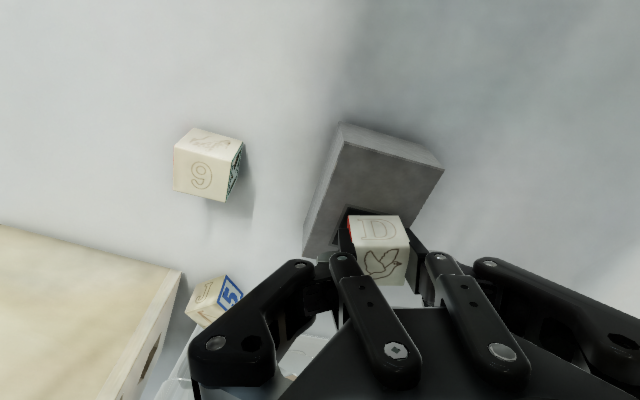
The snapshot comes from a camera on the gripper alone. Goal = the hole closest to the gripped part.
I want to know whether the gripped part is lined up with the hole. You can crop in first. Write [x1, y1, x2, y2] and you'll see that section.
[300, 150, 440, 290]
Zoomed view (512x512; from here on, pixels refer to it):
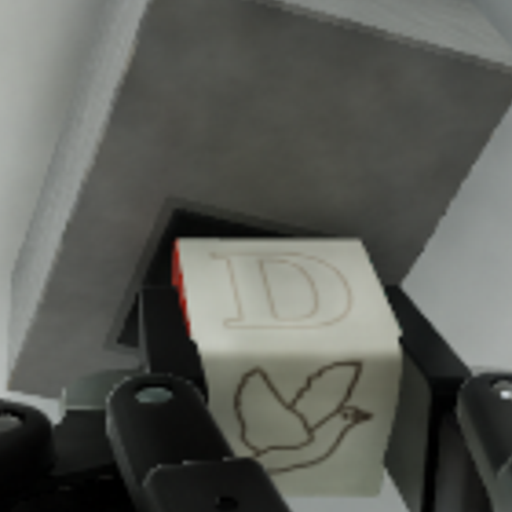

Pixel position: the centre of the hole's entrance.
(230, 298)

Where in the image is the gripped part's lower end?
(259, 307)

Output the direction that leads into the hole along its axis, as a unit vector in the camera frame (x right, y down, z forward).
[-0.02, -0.55, 0.84]

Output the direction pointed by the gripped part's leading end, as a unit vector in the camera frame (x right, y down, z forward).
[0.00, -0.50, 0.87]

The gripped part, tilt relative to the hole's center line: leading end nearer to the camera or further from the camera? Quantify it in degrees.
further, 4 deg

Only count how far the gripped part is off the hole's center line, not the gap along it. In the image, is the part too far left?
No

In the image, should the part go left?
Yes

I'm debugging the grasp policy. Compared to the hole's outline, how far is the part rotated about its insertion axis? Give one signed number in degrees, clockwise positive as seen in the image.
-17°

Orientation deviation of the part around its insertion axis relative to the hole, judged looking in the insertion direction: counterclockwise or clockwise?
counterclockwise

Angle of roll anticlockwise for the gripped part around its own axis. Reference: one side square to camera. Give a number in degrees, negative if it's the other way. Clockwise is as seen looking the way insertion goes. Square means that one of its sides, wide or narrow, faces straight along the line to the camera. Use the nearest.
-16

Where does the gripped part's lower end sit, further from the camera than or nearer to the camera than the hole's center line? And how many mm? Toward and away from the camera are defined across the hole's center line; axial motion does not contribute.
further, 2.0 mm

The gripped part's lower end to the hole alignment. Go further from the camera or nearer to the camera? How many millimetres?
nearer, 2.0 mm
